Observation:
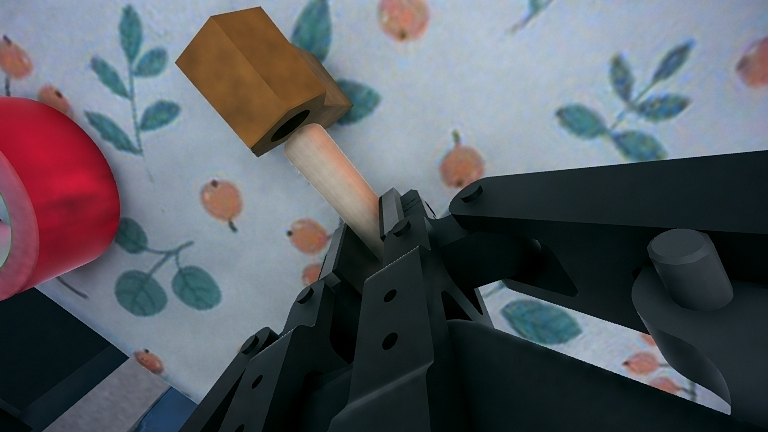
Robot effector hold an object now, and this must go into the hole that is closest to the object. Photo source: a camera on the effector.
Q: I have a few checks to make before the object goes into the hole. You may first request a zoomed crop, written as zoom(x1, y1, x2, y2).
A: zoom(230, 80, 420, 270)
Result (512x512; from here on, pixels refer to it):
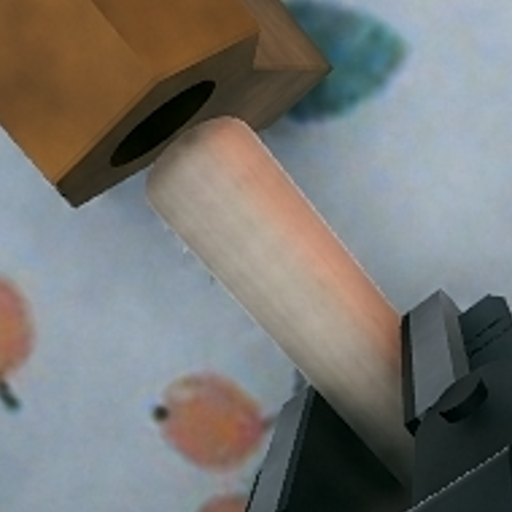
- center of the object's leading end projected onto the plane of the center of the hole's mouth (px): [161, 121]
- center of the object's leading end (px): [176, 139]
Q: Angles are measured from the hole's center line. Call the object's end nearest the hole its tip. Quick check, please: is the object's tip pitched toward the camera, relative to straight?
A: Yes
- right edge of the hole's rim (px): [215, 82]
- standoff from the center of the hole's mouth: 3 mm
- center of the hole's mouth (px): [163, 124]
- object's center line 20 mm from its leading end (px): [282, 263]
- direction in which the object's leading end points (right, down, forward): [-0.61, -0.73, -0.30]
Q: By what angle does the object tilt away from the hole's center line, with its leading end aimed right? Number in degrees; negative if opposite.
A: -1
